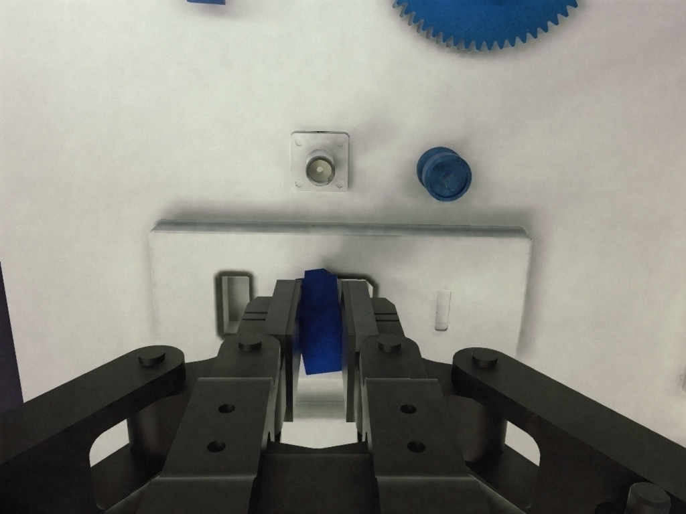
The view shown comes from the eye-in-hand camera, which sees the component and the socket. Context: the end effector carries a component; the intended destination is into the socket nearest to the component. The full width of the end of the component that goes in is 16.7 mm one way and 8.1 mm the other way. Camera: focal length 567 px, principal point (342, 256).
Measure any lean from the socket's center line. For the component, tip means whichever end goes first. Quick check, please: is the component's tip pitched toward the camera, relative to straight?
Yes
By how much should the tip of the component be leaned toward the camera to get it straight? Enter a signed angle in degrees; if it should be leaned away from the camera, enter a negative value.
-9°
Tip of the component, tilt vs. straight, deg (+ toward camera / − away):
9°
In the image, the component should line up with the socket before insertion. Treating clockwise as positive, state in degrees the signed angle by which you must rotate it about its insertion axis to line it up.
+10°
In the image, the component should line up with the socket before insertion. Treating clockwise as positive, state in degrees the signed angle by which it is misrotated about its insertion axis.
-10°
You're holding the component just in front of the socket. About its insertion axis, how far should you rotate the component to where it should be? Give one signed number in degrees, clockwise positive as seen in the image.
+10°
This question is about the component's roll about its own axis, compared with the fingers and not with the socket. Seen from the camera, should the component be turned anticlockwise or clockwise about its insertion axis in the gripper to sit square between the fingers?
Clockwise
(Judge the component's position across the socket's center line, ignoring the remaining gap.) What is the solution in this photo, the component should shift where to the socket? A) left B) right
B
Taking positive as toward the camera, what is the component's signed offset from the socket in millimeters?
+7.6 mm
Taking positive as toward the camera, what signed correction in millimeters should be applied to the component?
-7.6 mm
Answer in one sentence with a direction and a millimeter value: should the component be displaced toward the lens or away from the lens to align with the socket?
It should be displaced 7.6 mm away from the lens.
